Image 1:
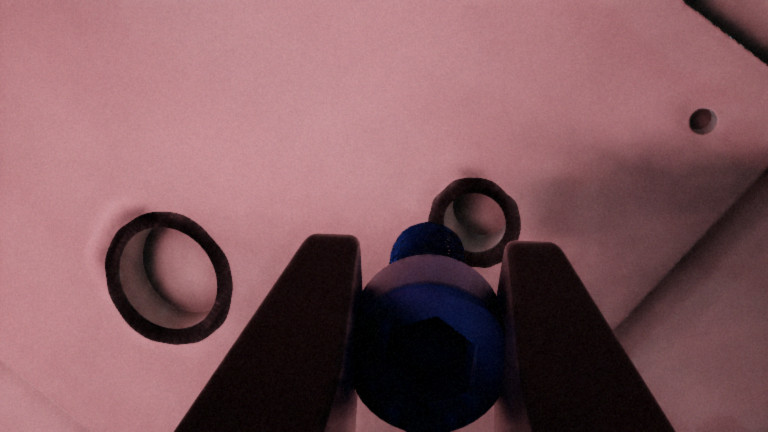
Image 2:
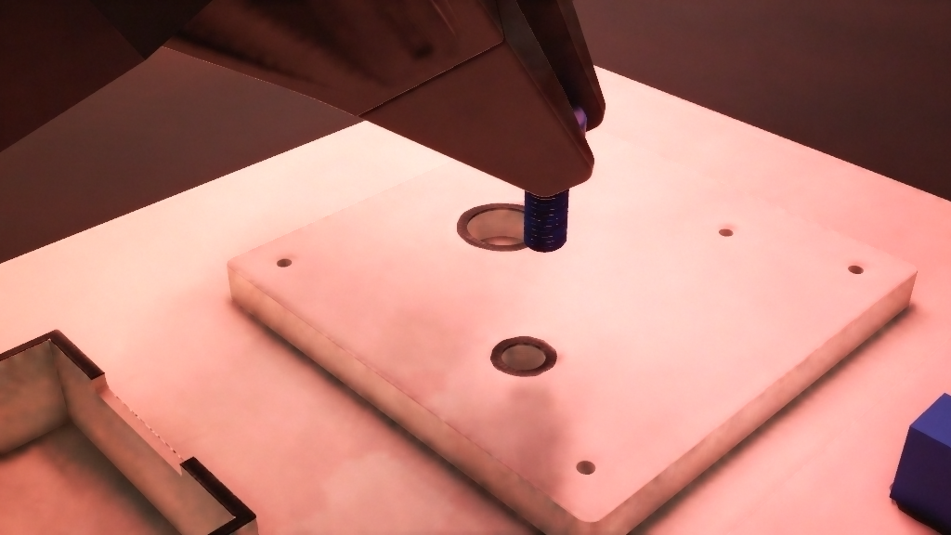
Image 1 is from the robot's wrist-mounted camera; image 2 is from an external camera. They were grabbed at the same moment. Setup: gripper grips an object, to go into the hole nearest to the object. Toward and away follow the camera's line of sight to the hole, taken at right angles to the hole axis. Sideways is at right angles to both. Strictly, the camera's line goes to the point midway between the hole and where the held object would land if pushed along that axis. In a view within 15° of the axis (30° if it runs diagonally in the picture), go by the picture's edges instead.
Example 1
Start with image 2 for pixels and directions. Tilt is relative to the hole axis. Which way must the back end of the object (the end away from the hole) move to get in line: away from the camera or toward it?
Away from the camera

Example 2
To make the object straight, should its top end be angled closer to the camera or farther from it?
It should be angled farther from the camera.

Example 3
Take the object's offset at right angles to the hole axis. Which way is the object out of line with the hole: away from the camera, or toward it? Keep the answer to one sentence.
It is out of line away from the camera.

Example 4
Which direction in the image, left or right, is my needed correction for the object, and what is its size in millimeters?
Left, 3 mm

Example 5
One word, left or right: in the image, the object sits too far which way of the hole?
right

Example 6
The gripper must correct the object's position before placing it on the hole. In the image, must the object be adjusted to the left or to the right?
To the left
